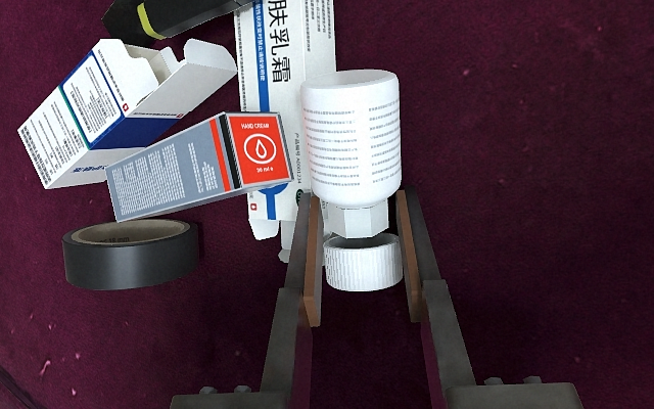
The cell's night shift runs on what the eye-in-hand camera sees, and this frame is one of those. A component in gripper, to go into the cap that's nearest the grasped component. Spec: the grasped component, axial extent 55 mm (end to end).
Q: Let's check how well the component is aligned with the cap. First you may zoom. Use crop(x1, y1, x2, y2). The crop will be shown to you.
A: crop(250, 10, 520, 280)
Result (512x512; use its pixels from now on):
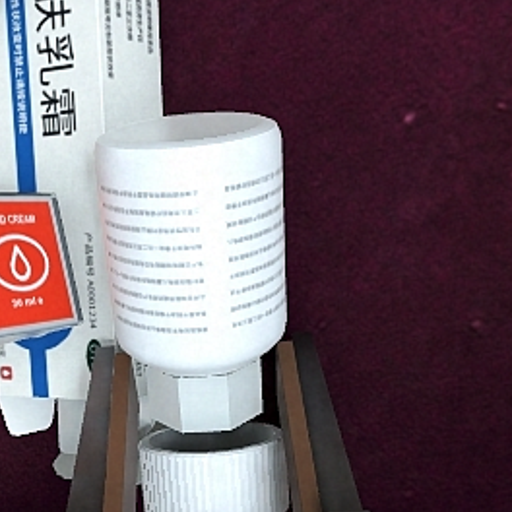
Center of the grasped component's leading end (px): (206, 404)
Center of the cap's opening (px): (211, 436)
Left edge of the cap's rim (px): (147, 440)
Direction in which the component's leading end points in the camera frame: [0.10, 0.90, 0.42]
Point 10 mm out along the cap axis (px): (207, 387)
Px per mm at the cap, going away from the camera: 1.1
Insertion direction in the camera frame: [0.09, 0.99, 0.14]
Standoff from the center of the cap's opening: 6 mm
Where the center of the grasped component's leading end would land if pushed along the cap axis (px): (208, 431)
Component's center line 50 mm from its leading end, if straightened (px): (186, 153)
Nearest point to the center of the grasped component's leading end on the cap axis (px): (209, 408)
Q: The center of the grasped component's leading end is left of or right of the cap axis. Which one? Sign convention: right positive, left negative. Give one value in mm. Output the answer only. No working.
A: -1
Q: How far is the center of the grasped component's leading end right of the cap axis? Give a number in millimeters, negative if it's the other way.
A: -1
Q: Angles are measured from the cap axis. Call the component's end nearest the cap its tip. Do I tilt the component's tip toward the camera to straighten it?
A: Yes.
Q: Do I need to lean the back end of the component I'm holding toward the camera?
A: No.
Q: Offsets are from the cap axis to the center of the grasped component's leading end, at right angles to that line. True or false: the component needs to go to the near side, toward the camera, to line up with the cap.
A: True
